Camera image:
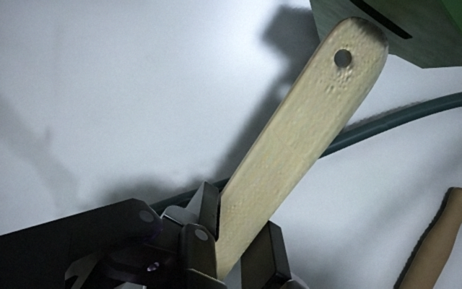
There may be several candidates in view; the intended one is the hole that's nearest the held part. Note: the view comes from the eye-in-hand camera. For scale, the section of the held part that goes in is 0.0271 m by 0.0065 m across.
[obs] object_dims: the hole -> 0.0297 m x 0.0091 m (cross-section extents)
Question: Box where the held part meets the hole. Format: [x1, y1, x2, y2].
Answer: [180, 0, 430, 250]
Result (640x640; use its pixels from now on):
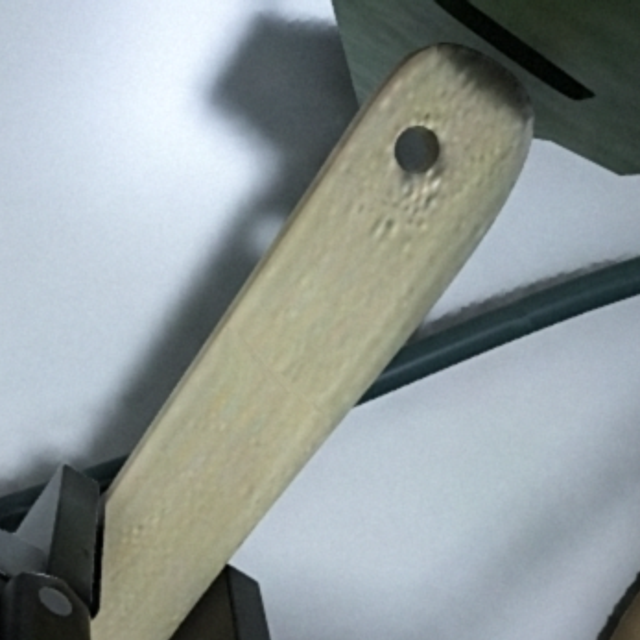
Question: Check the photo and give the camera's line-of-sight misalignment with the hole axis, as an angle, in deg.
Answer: 72
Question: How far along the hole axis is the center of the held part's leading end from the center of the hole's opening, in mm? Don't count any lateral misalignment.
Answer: 2.2 mm
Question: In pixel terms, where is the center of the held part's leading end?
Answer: [494, 64]
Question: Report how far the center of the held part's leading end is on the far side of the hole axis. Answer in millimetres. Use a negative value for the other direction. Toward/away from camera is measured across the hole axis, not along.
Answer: 4.4
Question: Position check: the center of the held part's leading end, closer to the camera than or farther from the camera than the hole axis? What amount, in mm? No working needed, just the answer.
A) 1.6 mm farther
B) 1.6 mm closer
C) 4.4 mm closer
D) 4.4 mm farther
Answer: D
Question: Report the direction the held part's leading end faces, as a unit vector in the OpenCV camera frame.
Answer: [0.55, -0.82, -0.13]
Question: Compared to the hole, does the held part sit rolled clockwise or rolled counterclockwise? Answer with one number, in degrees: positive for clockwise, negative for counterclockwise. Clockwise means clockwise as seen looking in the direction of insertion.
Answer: 5
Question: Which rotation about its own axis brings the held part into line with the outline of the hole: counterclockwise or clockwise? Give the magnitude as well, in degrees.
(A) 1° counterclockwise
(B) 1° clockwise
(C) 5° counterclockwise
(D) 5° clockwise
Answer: C
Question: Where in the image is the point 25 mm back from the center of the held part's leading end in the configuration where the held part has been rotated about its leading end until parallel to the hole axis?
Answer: [400, 199]
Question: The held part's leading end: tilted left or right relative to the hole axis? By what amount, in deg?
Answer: 0°
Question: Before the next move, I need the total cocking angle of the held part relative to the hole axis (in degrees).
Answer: 1
